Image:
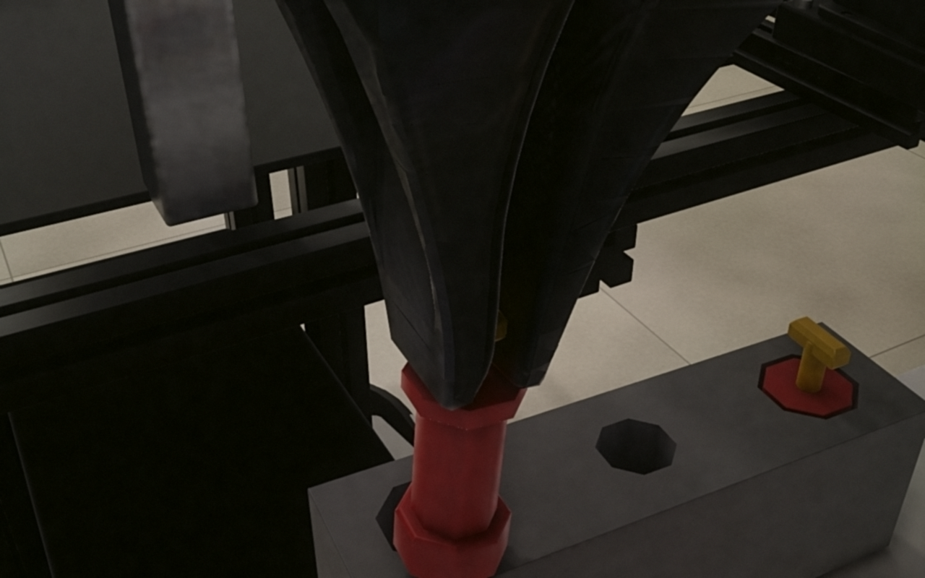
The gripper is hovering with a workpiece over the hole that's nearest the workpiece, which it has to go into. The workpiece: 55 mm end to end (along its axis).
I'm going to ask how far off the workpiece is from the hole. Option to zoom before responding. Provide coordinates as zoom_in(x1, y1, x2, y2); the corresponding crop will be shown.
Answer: zoom_in(320, 318, 580, 578)
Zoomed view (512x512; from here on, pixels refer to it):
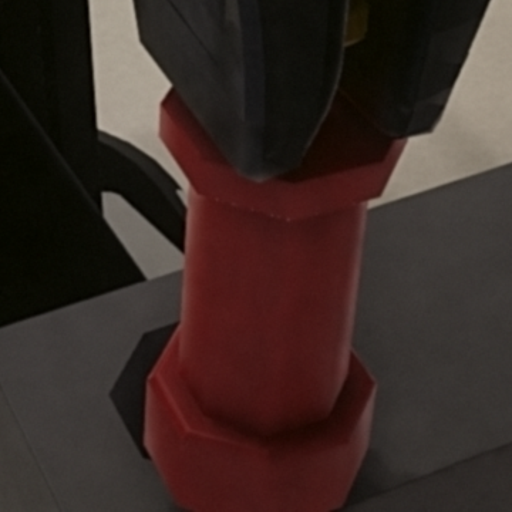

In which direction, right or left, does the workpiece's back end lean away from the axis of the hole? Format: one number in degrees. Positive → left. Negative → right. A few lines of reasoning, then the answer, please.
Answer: Lower end at (255, 452)
30 mm back along its center line: (278, 198)
If it were straight, that would be at (252, 205)
The difference has a component of 26.0 px right
At about 11.97 px/mm, that's 26.0 / 11.97 = 2.2 mm
Its back end leans asin(2.2 / 30) = 4° that way, so its lower end points left
So: -4

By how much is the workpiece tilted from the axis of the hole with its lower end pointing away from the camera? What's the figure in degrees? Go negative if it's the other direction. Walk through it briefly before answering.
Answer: Lower end at (255, 452)
30 mm back along its center line: (278, 198)
If it were straight, that would be at (252, 205)
The difference has a component of 6.8 px away from the camera
At about 7.96 px/mm, that's 6.8 / 7.96 = 0.9 mm
Its back end leans asin(0.9 / 30) = 2° that way, so its lower end points towards the camera
So: -2

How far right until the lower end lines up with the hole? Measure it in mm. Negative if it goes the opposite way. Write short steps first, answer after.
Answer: Lower end at (255, 452), hole at (227, 390)
Gap along the axis ≈ 5.2 mm
Pushed straight in, it lands at (256, 491)
Its miss has a component of 27.5 px right
Scale that way ≈ 10.46 px/mm
Offset = 27.5 / 10.46 = 2.6 mm
So: -2.6

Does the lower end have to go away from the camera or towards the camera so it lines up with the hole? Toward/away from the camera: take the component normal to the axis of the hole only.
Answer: Away

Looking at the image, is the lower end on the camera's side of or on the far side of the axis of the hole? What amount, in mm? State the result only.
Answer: 12.8 mm to the camera's side
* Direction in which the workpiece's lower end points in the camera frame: [-0.07, 0.84, 0.53]
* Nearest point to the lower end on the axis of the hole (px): (226, 352)
